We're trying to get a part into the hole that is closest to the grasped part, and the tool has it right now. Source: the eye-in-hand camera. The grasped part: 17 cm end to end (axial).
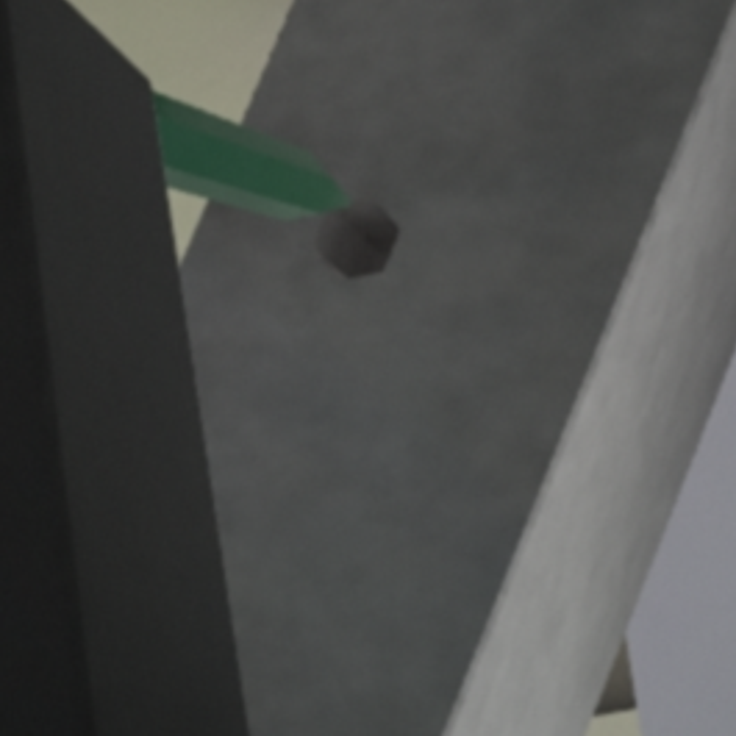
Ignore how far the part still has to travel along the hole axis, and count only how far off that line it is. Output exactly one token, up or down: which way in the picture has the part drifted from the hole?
up
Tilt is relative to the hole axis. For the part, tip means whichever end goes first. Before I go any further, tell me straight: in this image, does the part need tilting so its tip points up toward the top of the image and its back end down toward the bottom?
No
